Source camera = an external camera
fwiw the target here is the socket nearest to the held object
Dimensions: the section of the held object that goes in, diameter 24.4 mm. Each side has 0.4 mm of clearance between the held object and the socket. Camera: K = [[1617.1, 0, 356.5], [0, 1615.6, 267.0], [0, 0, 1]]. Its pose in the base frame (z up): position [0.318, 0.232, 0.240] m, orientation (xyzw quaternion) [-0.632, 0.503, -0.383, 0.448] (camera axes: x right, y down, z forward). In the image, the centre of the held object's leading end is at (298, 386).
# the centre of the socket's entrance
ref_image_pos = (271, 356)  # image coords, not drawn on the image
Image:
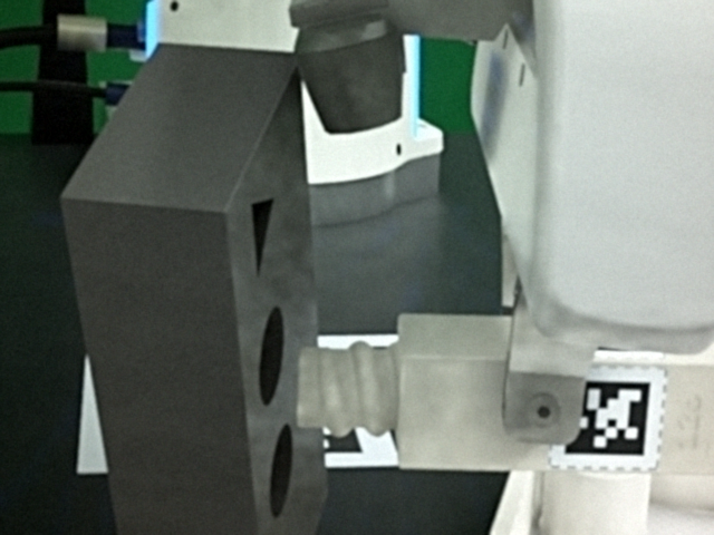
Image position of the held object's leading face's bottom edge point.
(297, 426)

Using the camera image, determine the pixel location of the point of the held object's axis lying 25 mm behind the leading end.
(398, 389)

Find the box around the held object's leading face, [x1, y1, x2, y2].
[297, 347, 299, 426]

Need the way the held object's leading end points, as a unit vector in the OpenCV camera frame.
[-1.00, -0.03, -0.02]

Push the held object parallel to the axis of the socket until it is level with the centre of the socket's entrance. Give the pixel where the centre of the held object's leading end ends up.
(271, 384)

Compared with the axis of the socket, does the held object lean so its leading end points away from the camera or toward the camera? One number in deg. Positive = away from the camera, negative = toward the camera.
-11

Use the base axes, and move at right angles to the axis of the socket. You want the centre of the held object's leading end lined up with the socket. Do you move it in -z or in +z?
+z

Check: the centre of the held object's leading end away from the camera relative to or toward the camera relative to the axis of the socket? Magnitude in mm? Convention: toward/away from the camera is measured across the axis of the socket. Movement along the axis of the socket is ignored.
4 mm away

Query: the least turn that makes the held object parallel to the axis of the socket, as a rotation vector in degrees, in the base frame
[0, 0, -12]

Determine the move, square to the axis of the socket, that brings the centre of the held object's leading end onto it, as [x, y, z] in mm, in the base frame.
[-0.6, 0.0, 7.8]

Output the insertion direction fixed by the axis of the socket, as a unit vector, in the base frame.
[0.00, 1.00, 0.00]

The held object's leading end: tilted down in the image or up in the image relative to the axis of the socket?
Down

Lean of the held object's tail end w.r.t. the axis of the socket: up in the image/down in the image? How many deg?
5° up
